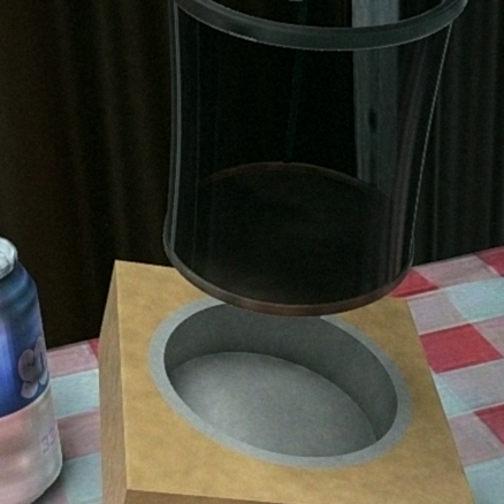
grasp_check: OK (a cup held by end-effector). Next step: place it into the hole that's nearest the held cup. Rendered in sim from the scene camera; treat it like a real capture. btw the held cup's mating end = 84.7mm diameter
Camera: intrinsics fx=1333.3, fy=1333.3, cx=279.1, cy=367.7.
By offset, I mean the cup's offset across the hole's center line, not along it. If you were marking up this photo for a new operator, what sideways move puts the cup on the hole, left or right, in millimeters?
Right, 11.5 mm
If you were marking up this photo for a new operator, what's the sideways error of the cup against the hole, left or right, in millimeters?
Left, 11.5 mm
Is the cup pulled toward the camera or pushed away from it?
pulled
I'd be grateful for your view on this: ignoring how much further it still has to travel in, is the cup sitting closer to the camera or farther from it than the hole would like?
closer
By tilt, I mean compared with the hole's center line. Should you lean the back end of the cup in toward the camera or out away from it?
away
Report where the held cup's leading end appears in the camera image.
(289, 239)
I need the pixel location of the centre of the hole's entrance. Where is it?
(282, 374)
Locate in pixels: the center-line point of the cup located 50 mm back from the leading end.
(300, 107)
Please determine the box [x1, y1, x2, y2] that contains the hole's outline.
[164, 302, 397, 456]
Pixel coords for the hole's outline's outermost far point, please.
(300, 310)
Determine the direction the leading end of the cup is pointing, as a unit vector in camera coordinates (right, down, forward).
[-0.07, 0.76, 0.65]
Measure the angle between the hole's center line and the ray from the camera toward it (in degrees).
54°
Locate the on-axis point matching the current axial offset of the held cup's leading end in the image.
(325, 236)
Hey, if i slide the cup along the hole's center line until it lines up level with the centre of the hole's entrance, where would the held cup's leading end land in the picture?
(247, 379)
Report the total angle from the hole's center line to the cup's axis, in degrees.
10°
